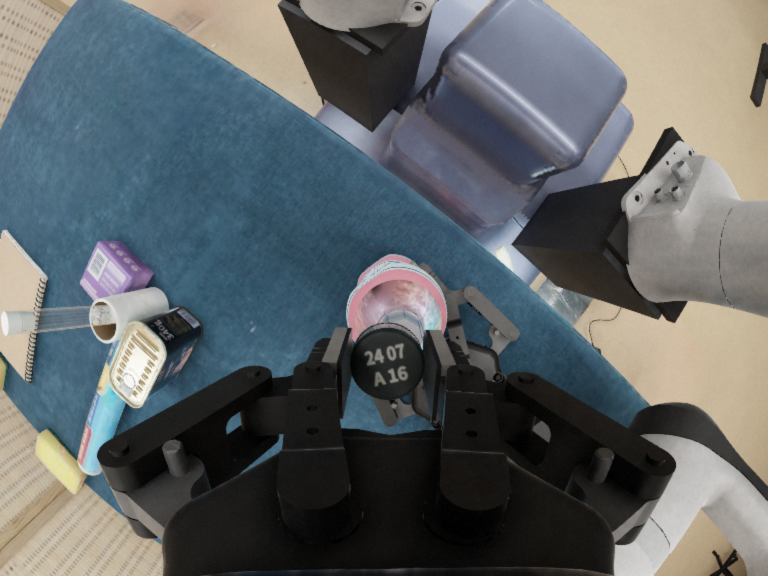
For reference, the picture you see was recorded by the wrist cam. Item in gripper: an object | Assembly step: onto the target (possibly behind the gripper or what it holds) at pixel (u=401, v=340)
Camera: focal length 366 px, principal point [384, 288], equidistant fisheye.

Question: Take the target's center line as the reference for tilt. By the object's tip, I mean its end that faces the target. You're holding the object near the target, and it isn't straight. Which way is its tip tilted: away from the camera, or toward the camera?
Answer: away
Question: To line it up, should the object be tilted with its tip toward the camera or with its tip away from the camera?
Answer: Tilt it 7° with its tip toward the camera.
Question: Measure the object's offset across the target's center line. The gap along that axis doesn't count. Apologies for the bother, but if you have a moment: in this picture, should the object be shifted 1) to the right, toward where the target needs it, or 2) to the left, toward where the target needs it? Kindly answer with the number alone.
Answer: 1
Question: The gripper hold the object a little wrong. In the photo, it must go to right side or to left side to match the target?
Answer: Right side
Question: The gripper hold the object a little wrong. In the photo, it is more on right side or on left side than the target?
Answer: Left side
